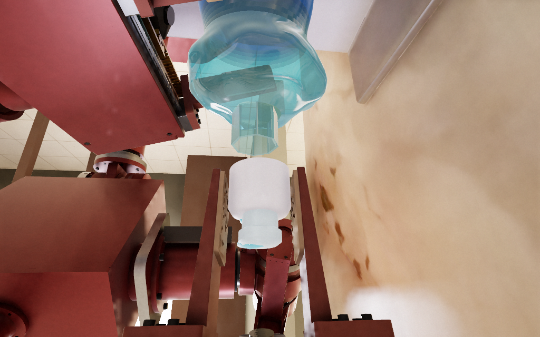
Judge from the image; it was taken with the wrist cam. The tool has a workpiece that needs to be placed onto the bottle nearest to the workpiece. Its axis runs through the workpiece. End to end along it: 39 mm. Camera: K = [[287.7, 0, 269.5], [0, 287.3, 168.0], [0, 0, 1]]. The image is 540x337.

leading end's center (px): [259, 172]
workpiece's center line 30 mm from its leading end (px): [259, 228]
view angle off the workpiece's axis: 63°
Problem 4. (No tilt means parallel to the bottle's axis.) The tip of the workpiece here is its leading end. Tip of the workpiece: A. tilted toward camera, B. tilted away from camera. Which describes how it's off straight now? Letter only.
B
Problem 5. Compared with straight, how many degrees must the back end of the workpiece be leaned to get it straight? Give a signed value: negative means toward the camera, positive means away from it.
+4°
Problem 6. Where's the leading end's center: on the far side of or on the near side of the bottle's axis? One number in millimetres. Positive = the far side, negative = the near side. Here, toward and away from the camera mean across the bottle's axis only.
-0.2
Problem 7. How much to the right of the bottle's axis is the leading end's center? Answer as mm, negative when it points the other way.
2.4
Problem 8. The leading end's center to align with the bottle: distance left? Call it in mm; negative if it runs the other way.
2.4
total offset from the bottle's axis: 2.4 mm
